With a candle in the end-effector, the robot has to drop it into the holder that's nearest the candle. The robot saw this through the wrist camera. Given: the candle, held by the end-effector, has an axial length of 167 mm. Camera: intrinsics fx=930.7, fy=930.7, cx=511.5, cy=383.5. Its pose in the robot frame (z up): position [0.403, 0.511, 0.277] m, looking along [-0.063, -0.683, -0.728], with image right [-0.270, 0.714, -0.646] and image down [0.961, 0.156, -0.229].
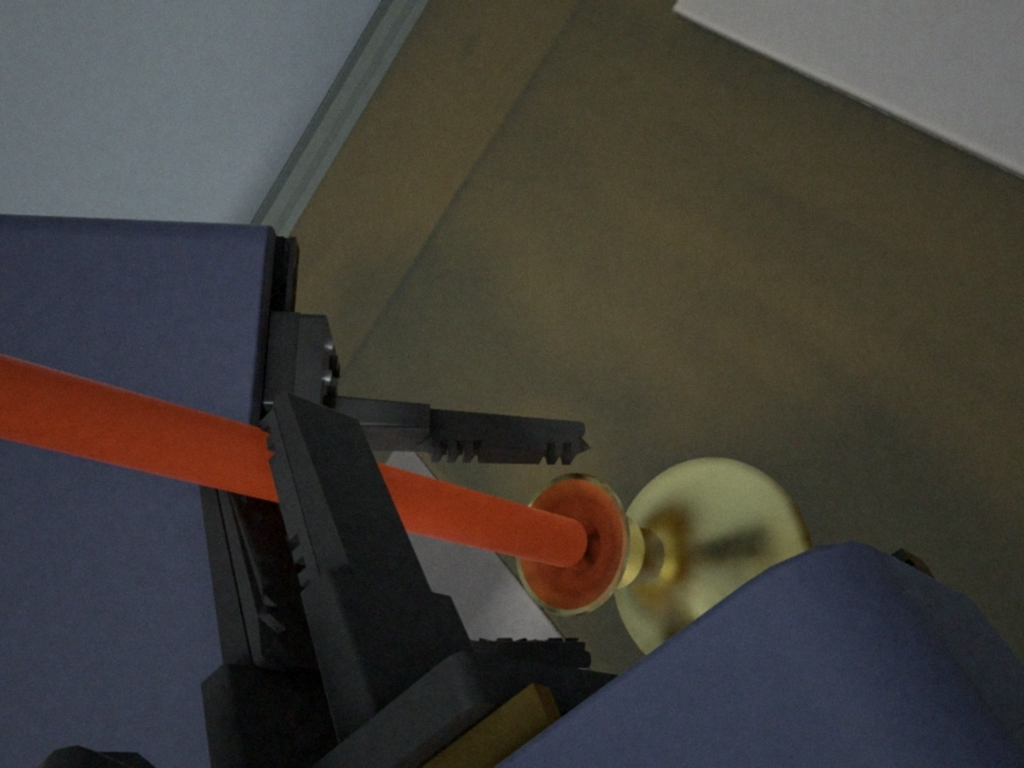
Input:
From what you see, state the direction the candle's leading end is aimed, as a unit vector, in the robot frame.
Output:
[0.05, -0.03, -1.00]
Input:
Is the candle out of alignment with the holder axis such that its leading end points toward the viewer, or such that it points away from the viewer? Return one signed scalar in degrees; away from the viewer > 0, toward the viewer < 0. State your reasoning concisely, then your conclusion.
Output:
If it were straight, the candle would be seen about 37° from end-on
It's seen about 35° from end-on
Its tail end leans 37 - 35 = 2° toward the viewer, so its leading end points away from the viewer
So: 2
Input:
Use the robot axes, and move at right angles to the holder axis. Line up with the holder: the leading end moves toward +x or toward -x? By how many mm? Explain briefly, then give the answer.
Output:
Move toward the bottom of the picture ≈ 0.0 mm, along [0.99, 0.14, 0.00]
Move away from the viewer ≈ 4.9 mm, along [0.14, -0.99, 0.00]
x: 0.0 × 0.99 + 4.9 × 0.14 = 0.7 mm
So: 0.7 mm +x
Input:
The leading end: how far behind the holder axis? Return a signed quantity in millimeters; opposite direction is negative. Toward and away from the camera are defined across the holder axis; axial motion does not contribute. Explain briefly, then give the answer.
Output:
Leading end at (568, 543), holder at (568, 543)
Gap along the axis ≈ 6.2 mm
Pushed straight in, it lands at (584, 546)
Its miss has a component of 16.0 px toward the viewer
Scale that way ≈ 3.28 px/mm
Offset = 16.0 / 3.28 = 4.9 mm
So: -4.9
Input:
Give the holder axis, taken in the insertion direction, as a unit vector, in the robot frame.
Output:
[0.00, 0.00, -1.00]
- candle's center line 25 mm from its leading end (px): (504, 526)
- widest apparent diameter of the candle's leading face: 49 px
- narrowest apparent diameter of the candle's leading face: 40 px
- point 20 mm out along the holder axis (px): (516, 534)
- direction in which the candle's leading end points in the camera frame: [0.61, 0.27, 0.74]
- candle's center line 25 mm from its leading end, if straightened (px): (500, 531)
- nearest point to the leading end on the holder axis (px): (552, 540)
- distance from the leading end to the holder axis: 4.9 mm
